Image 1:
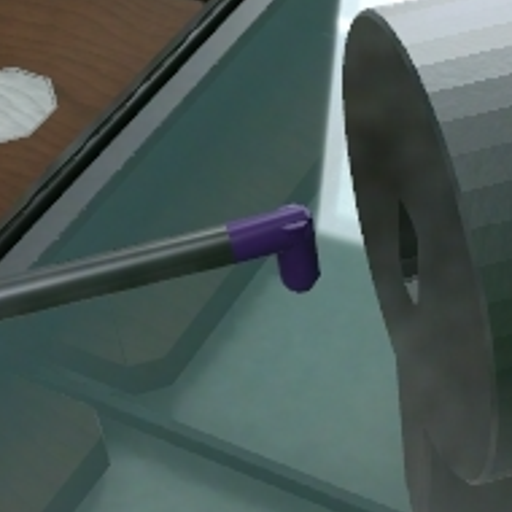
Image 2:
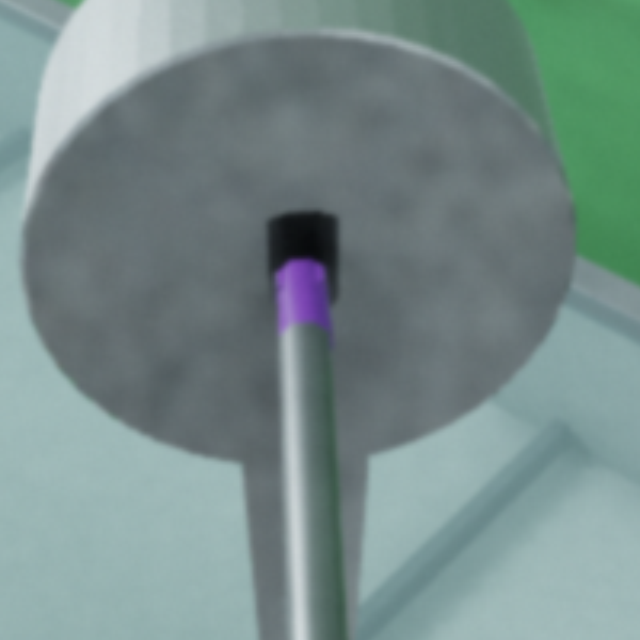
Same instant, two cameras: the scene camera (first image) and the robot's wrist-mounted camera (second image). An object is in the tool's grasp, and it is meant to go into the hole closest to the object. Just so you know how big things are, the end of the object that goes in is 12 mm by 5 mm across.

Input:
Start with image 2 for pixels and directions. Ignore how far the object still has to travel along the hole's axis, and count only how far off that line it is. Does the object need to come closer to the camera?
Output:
No.

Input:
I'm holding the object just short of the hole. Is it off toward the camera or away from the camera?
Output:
It's off toward the camera.

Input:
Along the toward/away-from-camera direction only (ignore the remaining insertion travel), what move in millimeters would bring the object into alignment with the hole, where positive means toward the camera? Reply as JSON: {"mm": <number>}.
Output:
{"mm": -5.4}

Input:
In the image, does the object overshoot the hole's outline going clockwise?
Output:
No.

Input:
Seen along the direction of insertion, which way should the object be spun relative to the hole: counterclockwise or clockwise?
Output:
It should be spun clockwise.
